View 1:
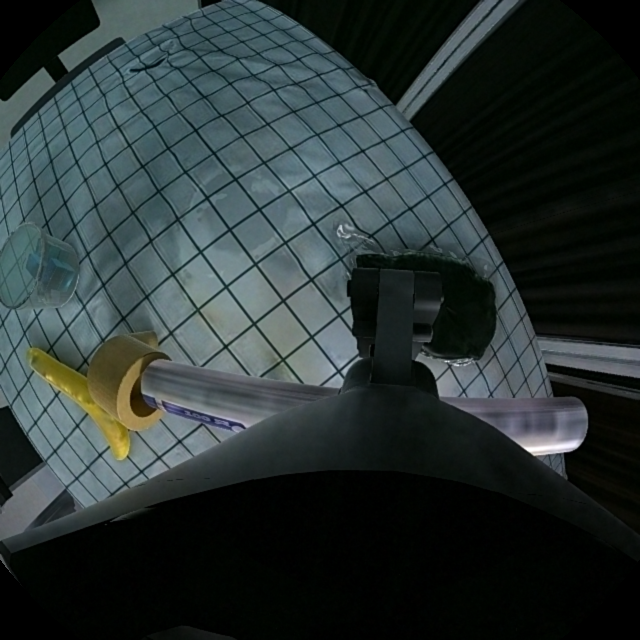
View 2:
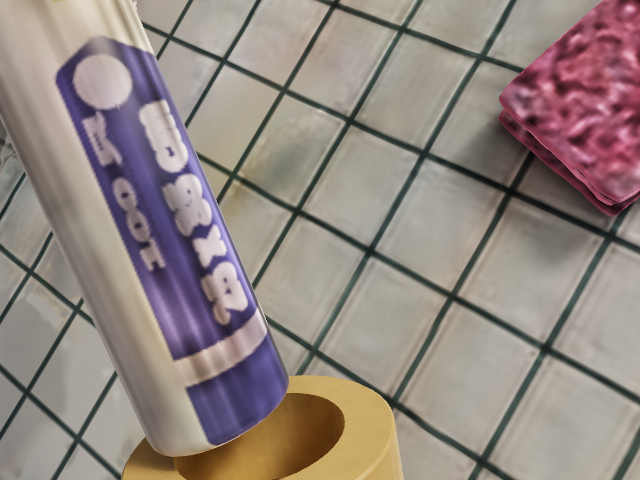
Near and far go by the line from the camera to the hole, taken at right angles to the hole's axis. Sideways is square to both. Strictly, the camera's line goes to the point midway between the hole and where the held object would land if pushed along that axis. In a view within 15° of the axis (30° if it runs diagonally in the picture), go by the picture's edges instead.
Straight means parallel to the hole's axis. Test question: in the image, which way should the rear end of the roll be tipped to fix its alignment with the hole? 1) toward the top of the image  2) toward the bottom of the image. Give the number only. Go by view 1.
2
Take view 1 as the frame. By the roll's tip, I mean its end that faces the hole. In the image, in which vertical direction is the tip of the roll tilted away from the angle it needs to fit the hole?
Down
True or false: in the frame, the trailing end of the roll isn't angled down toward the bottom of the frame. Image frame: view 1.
True
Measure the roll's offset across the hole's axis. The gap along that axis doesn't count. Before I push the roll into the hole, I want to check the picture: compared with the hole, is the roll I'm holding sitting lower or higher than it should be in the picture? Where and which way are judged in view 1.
higher
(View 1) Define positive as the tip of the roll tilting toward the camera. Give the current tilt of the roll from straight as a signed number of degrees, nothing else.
-7
